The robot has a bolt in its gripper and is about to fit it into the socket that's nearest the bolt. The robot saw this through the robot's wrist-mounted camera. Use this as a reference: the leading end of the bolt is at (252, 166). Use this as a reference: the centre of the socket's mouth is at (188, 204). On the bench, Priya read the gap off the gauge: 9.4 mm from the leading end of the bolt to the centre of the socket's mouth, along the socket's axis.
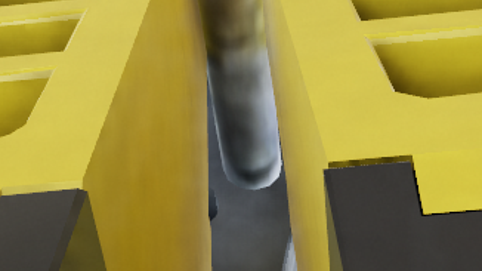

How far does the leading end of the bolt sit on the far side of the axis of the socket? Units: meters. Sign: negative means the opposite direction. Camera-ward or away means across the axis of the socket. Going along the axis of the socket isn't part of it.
-0.0024
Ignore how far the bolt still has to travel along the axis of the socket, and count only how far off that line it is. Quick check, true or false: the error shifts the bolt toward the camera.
True
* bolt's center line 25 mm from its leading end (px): (231, 14)
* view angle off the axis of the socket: 32 degrees
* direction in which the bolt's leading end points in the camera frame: [0.12, 0.59, 0.80]
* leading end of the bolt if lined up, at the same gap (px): (180, 158)
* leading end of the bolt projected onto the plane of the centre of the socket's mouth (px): (257, 213)
